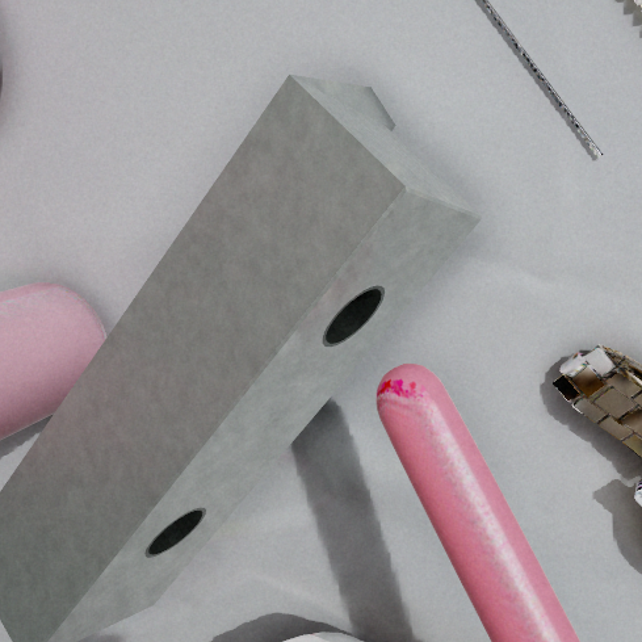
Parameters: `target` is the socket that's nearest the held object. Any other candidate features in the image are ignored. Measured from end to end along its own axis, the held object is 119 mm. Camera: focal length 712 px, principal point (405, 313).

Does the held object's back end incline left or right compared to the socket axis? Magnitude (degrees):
14° left
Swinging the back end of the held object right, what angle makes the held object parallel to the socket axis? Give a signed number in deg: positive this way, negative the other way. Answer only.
14
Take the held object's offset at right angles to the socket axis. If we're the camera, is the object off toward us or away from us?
toward us
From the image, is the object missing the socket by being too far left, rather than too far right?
Yes
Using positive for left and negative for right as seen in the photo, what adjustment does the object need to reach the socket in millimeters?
-0.9 mm
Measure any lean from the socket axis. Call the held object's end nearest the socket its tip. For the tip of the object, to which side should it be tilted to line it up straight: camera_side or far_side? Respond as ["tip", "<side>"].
["tip", "far_side"]
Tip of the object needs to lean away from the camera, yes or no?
Yes
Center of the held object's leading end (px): (393, 368)
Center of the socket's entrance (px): (353, 316)
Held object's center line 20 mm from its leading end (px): (447, 469)
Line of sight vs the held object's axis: 80°
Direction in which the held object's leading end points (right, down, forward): [-0.47, -0.85, 0.24]
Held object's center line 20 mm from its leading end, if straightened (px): (470, 451)
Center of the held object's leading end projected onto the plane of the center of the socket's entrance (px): (347, 317)
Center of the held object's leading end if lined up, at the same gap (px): (399, 366)
